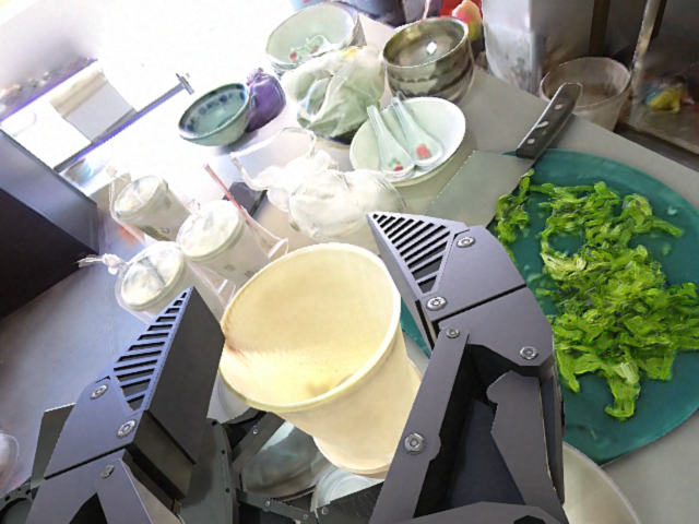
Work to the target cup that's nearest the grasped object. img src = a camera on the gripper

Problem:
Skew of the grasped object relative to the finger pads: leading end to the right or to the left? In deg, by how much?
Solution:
Right, 1 degree

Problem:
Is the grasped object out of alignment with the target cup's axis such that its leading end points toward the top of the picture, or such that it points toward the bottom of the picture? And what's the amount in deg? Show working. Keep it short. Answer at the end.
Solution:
Leading end at x=370, y=411
50 mm back along its center line: x=342, y=370
If it were straight, that would be at x=338, y=385
The difference has a component of 15.1 px toward the top of the picture
At about 2.04 px/mm, that's 15.1 / 2.04 = 7.4 mm
Its tail end leans asin(7.4 / 50) = 9° that way, so its leading end points toward the bottom of the picture
Answer: Down, 9 degrees

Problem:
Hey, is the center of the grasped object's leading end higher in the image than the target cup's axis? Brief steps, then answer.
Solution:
Leading end at x=370, y=411, target cup at x=364, y=403
Gap along the axis ≈ 18.8 mm
Pushed straight in, it lands at x=379, y=419
Its miss has a component of 17.8 px toward the bottom of the picture
Scale that way ≈ 1.66 px/mm
Offset = 17.8 / 1.66 = 10.7 mm
Answer: No

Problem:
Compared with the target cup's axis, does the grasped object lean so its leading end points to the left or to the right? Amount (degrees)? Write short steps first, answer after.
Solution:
Leading end at x=370, y=411
50 mm back along its center line: x=342, y=370
If it were straight, that would be at x=338, y=385
The difference has a component of 3.2 px to the right
At about 1.94 px/mm, that's 3.2 / 1.94 = 1.6 mm
Its tail end leans asin(1.6 / 50) = 2° that way, so its leading end points to the left
Answer: Left, 2 degrees

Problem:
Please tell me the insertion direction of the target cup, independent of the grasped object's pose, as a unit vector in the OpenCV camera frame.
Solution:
[0.35, 0.54, 0.77]

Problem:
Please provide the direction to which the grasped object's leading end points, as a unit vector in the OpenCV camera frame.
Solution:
[0.31, 0.66, 0.69]
